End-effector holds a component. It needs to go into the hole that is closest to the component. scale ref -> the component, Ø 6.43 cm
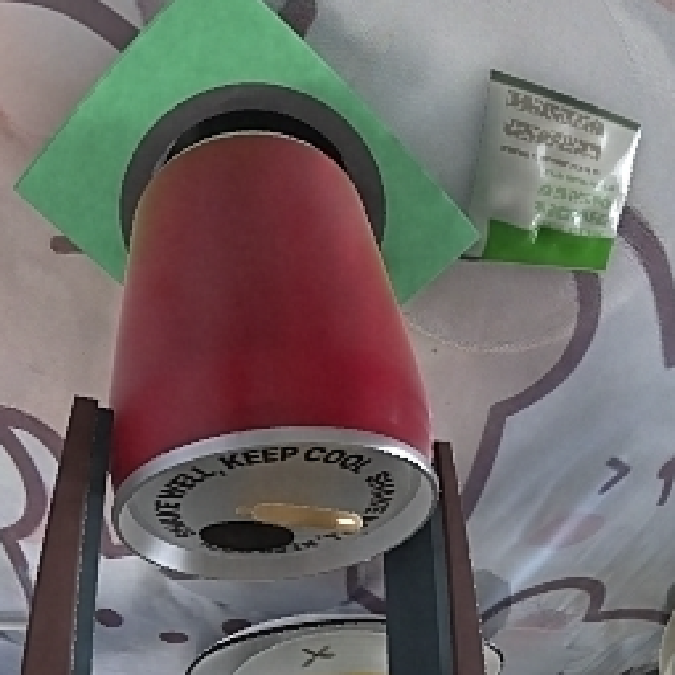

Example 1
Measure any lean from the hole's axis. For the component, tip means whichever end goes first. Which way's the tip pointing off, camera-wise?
Toward the camera.
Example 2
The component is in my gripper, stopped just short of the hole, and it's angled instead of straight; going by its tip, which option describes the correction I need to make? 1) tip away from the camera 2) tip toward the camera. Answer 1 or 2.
1
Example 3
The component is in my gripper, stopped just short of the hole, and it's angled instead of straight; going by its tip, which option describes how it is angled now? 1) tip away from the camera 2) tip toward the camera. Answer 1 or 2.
2
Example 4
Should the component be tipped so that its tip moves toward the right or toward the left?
Its tip should move toward the right.
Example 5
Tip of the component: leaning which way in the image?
Left
